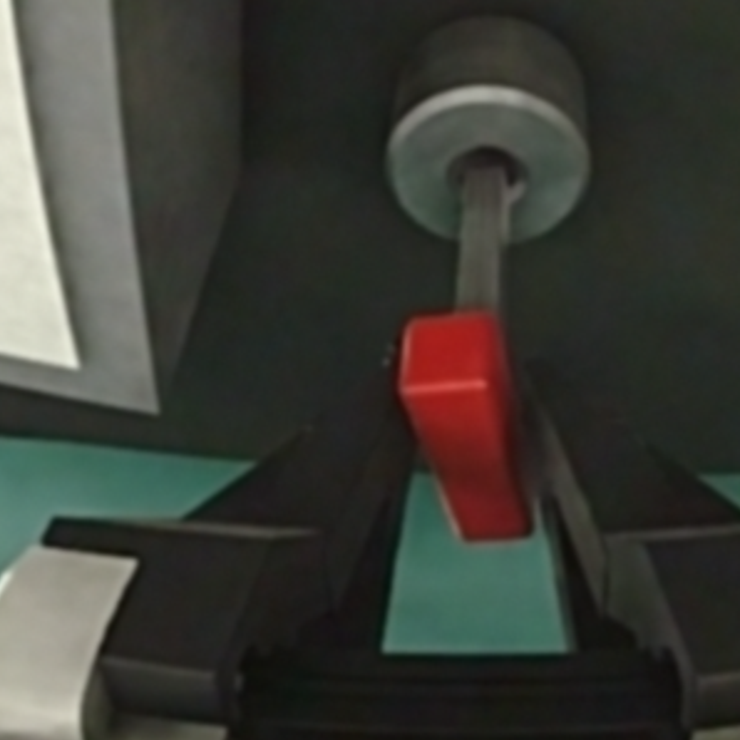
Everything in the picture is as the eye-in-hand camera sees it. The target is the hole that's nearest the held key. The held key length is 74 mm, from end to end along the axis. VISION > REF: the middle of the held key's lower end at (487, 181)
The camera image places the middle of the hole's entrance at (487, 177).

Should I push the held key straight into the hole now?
Yes. It's lined up and straight, so guide it straight in.
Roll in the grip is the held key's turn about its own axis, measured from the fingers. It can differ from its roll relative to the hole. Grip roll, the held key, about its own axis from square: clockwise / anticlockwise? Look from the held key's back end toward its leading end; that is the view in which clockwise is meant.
anticlockwise
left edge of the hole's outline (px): (448, 175)
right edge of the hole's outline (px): (525, 179)
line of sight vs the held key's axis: 40 degrees
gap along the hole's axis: 1 mm
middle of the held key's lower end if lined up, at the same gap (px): (486, 180)
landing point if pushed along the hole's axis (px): (487, 178)
